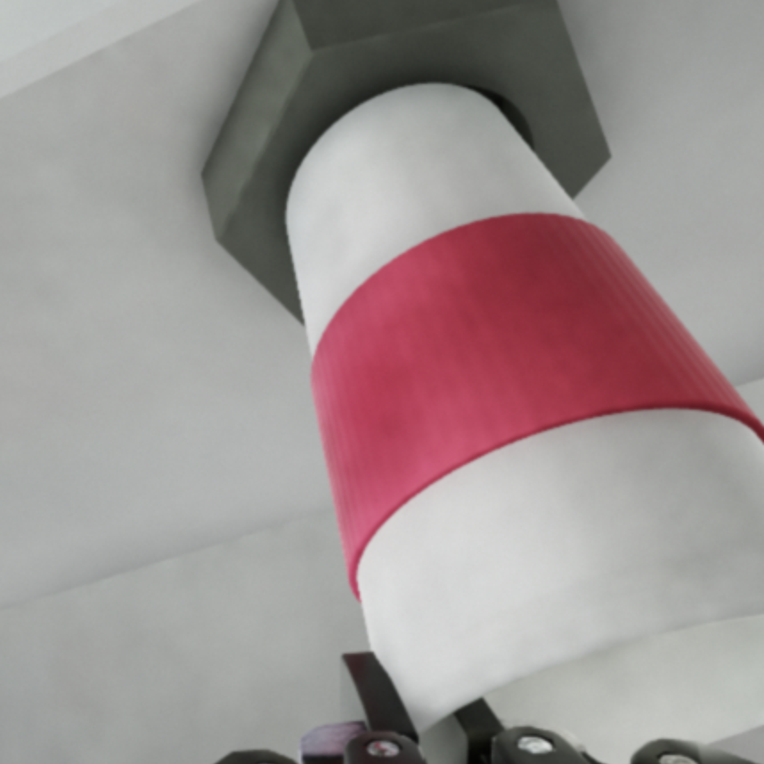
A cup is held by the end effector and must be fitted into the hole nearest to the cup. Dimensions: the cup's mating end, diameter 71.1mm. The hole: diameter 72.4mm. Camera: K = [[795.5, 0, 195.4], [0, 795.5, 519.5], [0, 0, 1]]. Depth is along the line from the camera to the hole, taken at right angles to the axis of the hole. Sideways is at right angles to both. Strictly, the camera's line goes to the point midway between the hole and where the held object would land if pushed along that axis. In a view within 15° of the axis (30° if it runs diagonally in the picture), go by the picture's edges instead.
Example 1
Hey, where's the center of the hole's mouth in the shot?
(411, 200)
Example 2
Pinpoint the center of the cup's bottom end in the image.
(397, 196)
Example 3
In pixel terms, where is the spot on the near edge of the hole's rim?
(374, 107)
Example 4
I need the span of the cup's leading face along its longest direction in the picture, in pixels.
249
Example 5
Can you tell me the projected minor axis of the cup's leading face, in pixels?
179
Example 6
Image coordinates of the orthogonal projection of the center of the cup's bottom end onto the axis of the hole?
(414, 207)
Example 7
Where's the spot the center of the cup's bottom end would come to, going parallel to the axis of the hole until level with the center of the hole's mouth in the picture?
(394, 188)
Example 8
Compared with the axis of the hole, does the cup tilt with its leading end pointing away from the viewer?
Yes
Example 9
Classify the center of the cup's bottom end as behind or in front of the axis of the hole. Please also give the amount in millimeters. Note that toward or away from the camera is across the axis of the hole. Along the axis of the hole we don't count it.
7.3 mm in front
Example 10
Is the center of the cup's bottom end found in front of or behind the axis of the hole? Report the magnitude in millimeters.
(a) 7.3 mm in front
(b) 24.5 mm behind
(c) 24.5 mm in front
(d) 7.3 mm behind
a
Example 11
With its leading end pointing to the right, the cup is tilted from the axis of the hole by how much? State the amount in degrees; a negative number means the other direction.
-1
